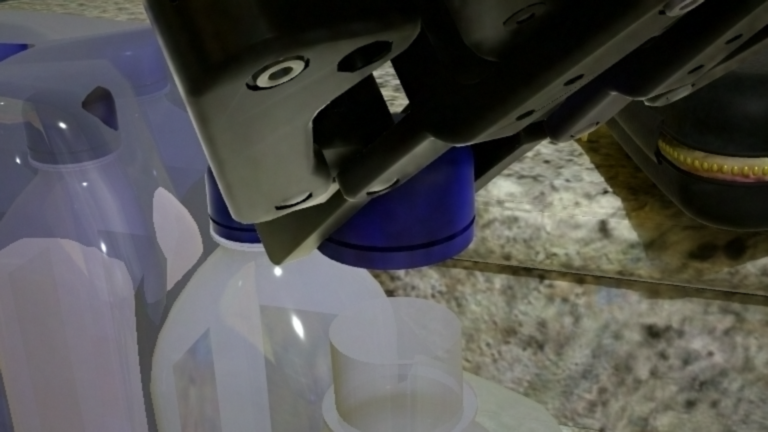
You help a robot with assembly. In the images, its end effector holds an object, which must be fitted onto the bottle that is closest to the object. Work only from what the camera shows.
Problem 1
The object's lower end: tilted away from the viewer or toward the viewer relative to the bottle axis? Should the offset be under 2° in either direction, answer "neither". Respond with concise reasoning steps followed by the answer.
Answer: Lower end at (393, 233)
10 mm back along its center line: (391, 184)
If it were straight, that would be at (391, 183)
The difference has a component of 0.2 px toward the viewer
At about 2.05 px/mm, that's 0.2 / 2.05 = 0.1 mm
Its rear end leans asin(0.1 / 10) = 1° that way, so its lower end points away from the viewer
Final answer: neither
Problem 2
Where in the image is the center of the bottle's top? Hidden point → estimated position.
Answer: (394, 328)
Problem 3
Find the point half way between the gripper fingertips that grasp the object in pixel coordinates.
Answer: (344, 190)
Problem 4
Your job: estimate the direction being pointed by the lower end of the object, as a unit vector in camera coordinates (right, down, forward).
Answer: [0.03, 0.91, 0.42]
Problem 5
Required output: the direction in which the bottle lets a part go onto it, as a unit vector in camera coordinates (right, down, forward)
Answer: [0.04, 0.91, 0.41]
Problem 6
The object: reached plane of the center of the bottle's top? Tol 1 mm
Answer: No
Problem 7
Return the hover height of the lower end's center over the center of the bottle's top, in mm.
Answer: 20.6 mm
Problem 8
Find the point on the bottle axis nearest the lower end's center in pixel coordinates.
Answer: (391, 233)
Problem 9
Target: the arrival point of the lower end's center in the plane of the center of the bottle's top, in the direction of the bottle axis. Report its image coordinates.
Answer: (397, 328)
